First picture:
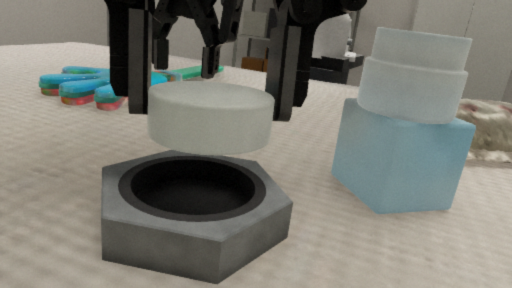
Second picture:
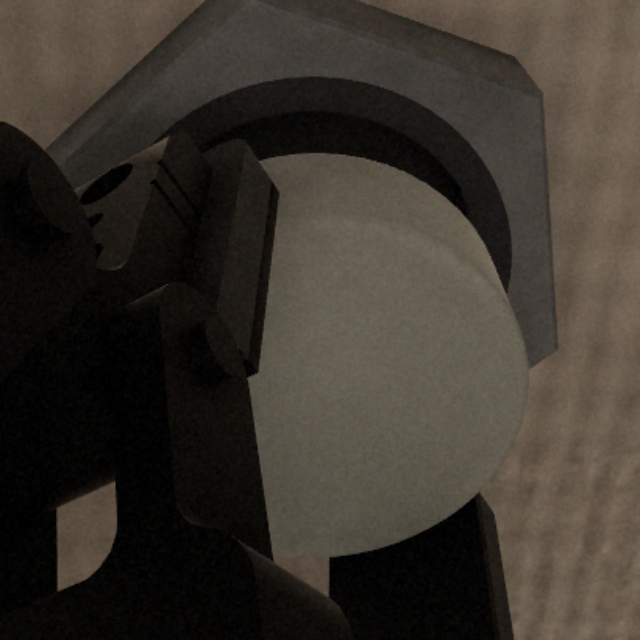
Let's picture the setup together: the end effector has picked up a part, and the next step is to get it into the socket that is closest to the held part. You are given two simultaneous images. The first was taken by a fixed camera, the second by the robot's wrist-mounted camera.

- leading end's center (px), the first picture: (210, 134)
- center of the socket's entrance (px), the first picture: (194, 183)
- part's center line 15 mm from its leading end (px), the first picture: (212, 99)
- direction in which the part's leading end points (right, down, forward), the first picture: [-0.09, 0.95, 0.31]
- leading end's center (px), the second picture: (311, 328)
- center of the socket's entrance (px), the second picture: (308, 279)
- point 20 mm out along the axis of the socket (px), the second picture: (318, 347)
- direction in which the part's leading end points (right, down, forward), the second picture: [-0.05, -0.57, 0.82]
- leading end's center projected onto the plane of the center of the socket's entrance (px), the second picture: (301, 250)
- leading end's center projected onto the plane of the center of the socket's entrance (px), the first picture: (206, 184)

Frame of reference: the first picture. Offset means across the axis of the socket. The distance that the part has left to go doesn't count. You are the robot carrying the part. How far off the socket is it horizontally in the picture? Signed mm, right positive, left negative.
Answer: +4.9 mm

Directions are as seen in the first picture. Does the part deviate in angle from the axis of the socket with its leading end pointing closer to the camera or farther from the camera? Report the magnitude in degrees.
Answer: closer, 1°

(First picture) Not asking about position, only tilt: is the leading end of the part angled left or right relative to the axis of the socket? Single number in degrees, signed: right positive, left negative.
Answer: 1

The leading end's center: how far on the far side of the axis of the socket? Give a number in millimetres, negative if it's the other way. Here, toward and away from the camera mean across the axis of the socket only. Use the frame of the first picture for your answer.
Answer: -1.1

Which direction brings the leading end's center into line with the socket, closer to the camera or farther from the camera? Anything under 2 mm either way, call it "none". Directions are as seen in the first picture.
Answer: none
